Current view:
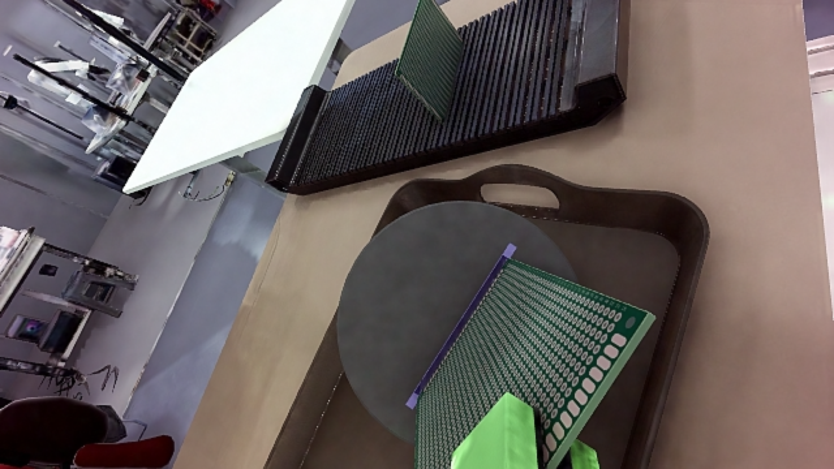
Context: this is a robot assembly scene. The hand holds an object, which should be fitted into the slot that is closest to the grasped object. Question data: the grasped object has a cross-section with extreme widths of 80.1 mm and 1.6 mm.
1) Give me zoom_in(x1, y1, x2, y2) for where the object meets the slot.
zoom_in(360, 210, 610, 460)
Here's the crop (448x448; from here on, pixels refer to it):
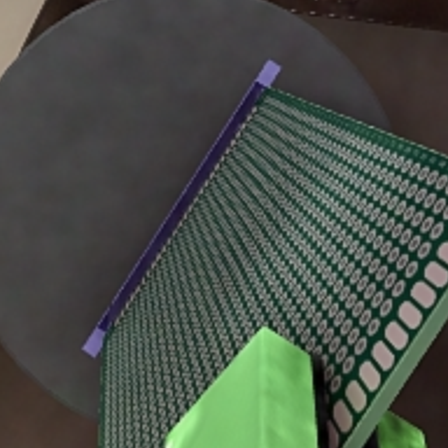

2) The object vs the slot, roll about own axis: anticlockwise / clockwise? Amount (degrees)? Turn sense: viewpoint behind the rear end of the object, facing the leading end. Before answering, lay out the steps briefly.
Across its leading end, its midline runs from (105, 339) to (268, 87)
Matched to the slot, that would run from (103, 337) to (270, 89)
So it's rolled about 1° anticlockwise
Answer: anticlockwise, 1°

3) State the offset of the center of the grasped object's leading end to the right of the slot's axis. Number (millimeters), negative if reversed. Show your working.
Leading end at (186, 214), slot at (183, 205)
Gap along the axis ≈ 12.1 mm
Pushed straight in, it lands at (181, 208)
Its miss has a component of 2.0 px to the left
Scale that way ≈ 3.55 px/mm
Offset = 2.0 / 3.55 = 0.6 mm
Answer: -0.6

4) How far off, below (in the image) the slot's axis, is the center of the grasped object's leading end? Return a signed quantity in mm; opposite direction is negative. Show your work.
Leading end at (186, 214), slot at (183, 205)
Gap along the axis ≈ 12.1 mm
Pushed straight in, it lands at (181, 208)
Its miss has a component of 3.3 px toward the bottom of the picture
Scale that way ≈ 3.61 px/mm
Offset = 3.3 / 3.61 = 0.9 mm
Answer: 0.9

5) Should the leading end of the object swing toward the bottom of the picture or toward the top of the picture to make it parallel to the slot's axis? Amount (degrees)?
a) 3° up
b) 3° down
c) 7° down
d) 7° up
c

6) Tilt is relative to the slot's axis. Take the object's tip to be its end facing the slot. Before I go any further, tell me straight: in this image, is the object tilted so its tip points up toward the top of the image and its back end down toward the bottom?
Yes

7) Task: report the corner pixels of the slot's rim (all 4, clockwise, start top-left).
(256, 80), (267, 87), (108, 334), (97, 327)

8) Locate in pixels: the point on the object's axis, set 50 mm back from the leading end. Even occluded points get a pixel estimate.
(211, 279)

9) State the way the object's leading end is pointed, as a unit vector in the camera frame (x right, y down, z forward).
[0.02, -0.02, 1.00]

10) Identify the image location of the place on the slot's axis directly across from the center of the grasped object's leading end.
(188, 210)

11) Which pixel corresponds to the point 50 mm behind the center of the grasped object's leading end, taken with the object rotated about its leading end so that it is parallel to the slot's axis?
(214, 246)
